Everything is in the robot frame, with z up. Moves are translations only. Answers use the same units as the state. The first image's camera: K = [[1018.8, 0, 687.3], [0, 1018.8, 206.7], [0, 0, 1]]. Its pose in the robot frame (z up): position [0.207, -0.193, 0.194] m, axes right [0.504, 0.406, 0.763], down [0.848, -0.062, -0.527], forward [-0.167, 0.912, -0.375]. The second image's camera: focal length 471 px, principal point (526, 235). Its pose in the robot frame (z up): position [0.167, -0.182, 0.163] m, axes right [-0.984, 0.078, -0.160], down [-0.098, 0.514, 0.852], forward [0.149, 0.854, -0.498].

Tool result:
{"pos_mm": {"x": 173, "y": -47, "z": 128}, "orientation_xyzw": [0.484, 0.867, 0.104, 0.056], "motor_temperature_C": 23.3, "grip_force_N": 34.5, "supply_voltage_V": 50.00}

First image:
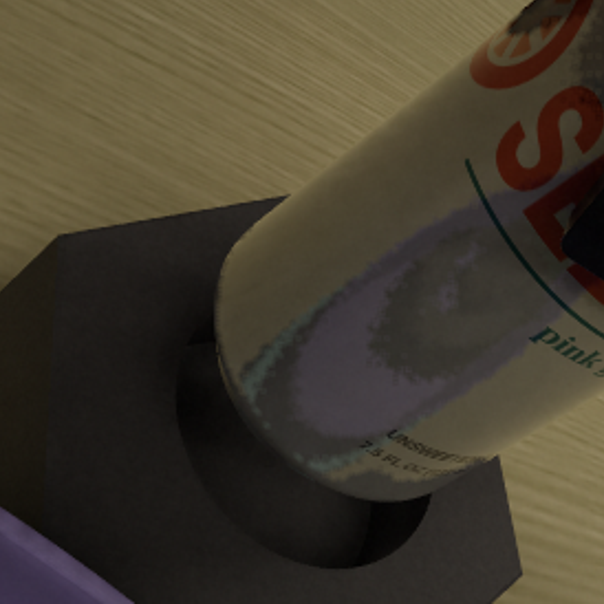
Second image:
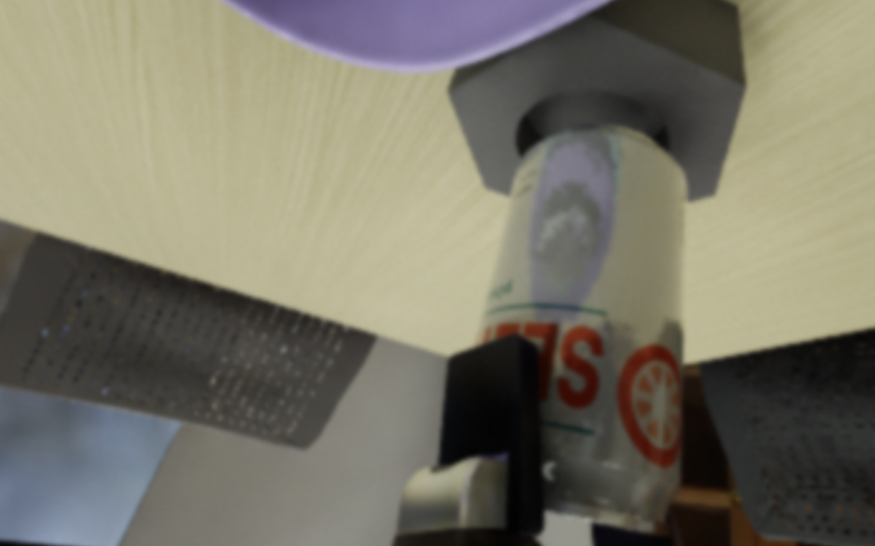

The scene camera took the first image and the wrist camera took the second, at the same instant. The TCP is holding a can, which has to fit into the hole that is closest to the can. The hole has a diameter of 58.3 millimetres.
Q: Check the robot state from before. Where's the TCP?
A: {"x": 173, "y": -47, "z": 128}
